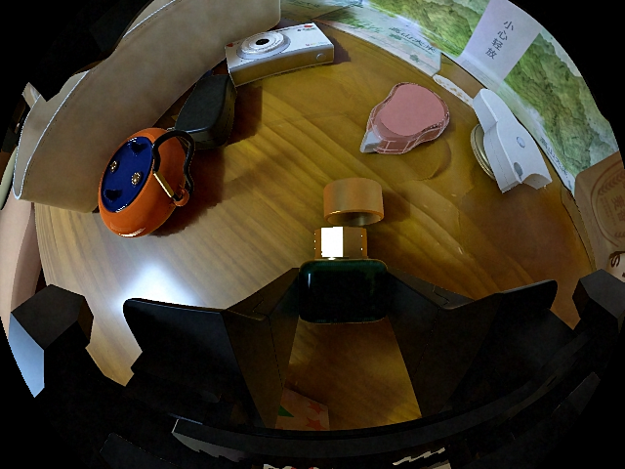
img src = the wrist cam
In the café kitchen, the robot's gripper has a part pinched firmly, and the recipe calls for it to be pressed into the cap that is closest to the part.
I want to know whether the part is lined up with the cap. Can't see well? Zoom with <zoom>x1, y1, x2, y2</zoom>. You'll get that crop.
<zoom>260, 150, 410, 300</zoom>
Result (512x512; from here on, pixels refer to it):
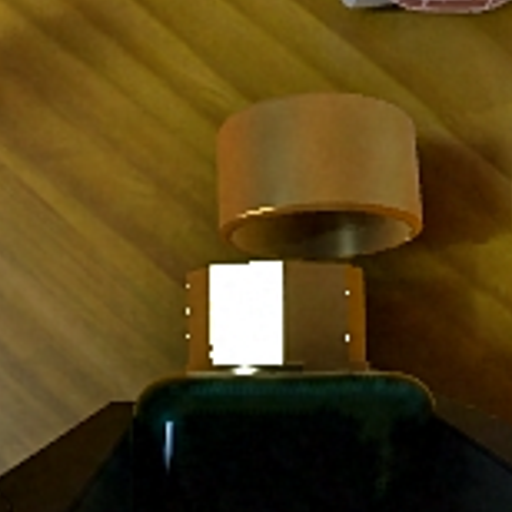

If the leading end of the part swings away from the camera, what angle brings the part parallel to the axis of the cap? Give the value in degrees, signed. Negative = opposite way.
5

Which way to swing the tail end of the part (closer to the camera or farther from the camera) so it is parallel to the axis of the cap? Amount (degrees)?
5 degrees closer

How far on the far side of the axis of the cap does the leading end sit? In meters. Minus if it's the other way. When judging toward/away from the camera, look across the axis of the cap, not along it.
-0.002

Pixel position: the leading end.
(275, 268)

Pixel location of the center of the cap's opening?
(320, 236)

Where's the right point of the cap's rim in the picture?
(410, 234)

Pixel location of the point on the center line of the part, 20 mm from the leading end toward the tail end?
(277, 408)

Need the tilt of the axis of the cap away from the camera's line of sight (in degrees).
75

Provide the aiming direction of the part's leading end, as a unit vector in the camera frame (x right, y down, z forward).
[0.00, -0.99, 0.10]

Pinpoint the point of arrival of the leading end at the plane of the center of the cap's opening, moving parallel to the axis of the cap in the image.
(274, 233)

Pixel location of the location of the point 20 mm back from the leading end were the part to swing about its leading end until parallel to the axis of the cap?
(278, 408)
